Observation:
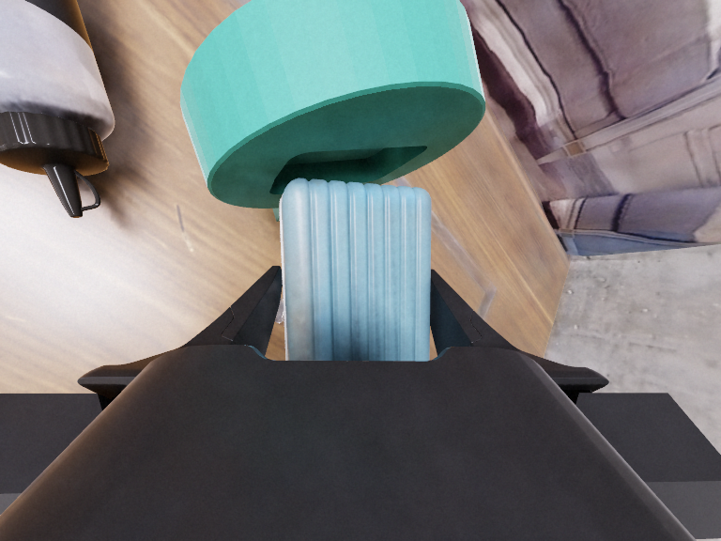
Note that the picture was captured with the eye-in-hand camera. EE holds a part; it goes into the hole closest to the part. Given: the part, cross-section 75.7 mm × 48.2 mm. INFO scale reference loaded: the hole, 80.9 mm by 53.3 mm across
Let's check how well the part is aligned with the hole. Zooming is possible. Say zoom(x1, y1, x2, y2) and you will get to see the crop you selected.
zoom(200, 50, 540, 390)
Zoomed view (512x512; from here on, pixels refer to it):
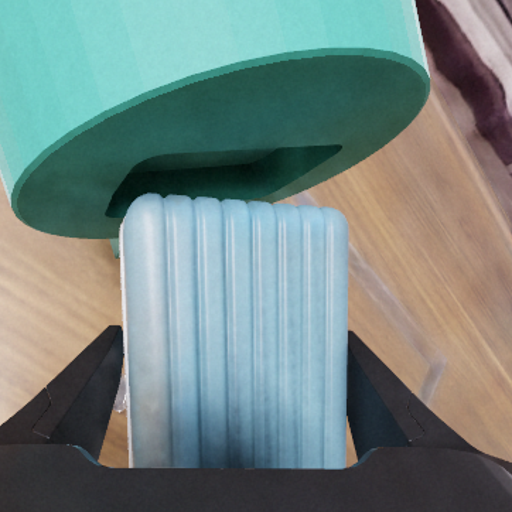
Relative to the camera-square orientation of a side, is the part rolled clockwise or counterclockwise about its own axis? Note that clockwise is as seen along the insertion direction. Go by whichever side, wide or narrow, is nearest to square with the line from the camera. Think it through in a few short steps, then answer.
Across its leading end, its midline runs from [137, 203] to [308, 215]
Square to the camera, that would run from [139, 210] to [318, 209]
So it's rolled about 18° clockwise
=> Clockwise
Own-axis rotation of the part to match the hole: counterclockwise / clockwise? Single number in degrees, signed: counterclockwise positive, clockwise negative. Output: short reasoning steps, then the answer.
Across its leading end, its midline runs from [137, 203] to [308, 215]
Matched to the hole, that would run from [140, 198] to [298, 219]
So it's rolled about 12° counterclockwise
=> -12
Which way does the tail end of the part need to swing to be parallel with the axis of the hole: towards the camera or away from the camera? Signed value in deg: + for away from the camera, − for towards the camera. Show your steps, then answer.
If it were straight, the part would be seen about 79° from end-on
It's seen about 77° from end-on
Its tail end leans 79 - 77 = 2° towards the camera, so its leading end points away from the camera
=> 2
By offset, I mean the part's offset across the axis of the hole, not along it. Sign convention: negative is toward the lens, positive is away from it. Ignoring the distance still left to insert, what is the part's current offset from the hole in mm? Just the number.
-3.4
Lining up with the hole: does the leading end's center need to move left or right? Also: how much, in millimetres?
Right, 0.5 mm
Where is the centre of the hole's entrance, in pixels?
[223, 182]
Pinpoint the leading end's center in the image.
[229, 210]
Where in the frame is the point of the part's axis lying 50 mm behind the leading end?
[231, 349]
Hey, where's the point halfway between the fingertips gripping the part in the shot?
[226, 337]
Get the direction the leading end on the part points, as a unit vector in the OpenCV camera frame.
[-0.01, -1.00, -0.09]
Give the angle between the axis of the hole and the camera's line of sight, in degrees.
75°
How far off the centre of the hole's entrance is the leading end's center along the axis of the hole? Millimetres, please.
10.5 mm
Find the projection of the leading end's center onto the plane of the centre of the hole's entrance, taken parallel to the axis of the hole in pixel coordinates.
[221, 180]
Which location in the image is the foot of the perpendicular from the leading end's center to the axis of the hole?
[231, 211]
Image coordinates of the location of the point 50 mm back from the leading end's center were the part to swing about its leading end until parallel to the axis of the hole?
[266, 343]
